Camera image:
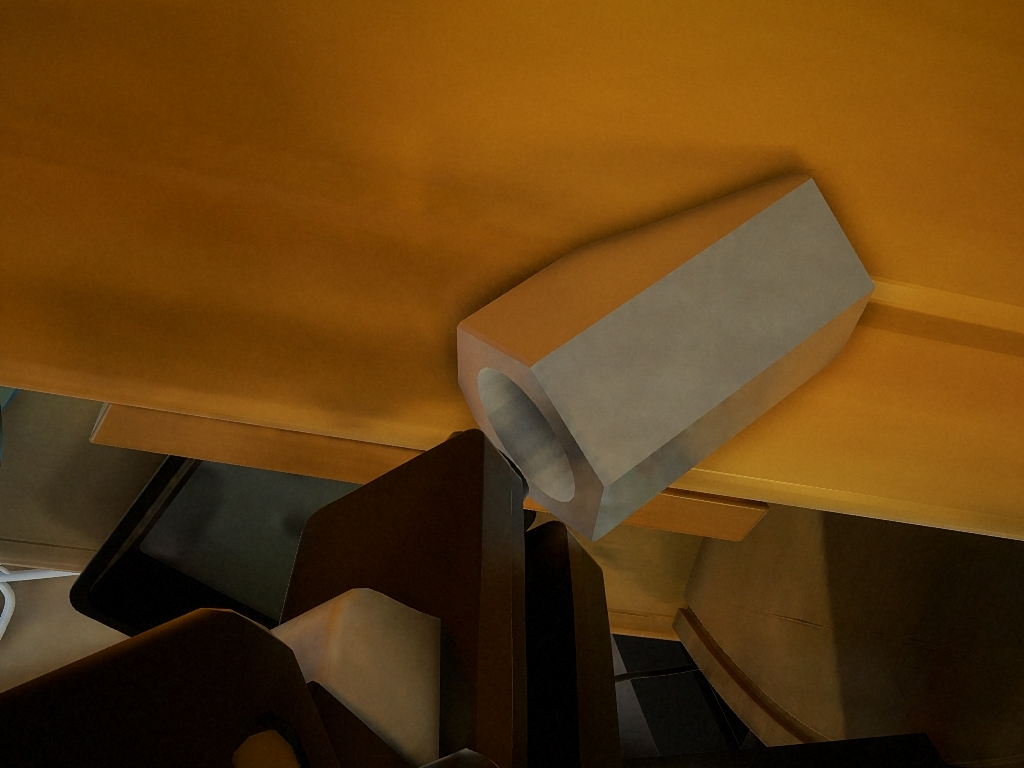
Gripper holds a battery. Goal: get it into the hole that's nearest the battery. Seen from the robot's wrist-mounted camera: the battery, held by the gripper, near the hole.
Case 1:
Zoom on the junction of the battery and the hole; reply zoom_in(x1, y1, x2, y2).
zoom_in(330, 270, 640, 580)
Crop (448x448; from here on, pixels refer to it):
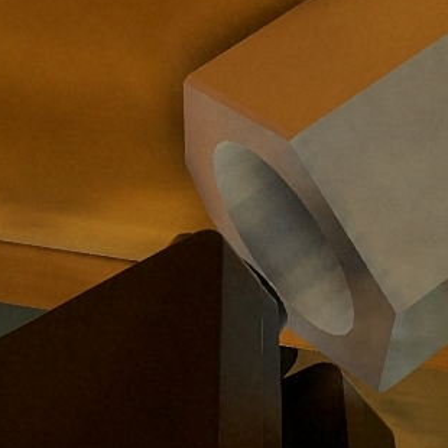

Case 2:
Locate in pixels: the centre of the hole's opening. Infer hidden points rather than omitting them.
(281, 239)

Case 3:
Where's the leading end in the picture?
(231, 279)

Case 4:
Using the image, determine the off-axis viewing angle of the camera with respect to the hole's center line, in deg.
70.9 degrees

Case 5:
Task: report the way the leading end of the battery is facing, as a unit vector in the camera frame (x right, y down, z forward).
[0.55, -0.71, 0.44]

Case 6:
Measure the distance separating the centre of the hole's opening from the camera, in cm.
11.3 cm

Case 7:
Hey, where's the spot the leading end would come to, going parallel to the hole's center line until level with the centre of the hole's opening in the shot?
(272, 251)

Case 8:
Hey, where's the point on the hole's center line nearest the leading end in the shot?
(240, 268)

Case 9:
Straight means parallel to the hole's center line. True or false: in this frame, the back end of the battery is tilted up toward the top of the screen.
False

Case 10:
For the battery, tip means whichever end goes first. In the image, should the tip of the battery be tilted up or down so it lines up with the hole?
down

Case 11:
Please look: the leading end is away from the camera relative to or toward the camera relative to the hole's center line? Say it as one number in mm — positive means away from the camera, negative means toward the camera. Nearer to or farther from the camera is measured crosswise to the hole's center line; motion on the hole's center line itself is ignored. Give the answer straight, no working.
3.2

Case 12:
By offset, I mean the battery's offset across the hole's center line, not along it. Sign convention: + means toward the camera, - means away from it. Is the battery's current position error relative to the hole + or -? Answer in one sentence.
The error is -.

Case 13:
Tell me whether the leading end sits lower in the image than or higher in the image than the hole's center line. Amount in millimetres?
Lower, 0.3 mm

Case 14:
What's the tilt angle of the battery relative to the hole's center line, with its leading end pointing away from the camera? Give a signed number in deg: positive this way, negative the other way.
6.4

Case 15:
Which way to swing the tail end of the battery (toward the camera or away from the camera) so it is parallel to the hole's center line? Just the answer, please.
Away
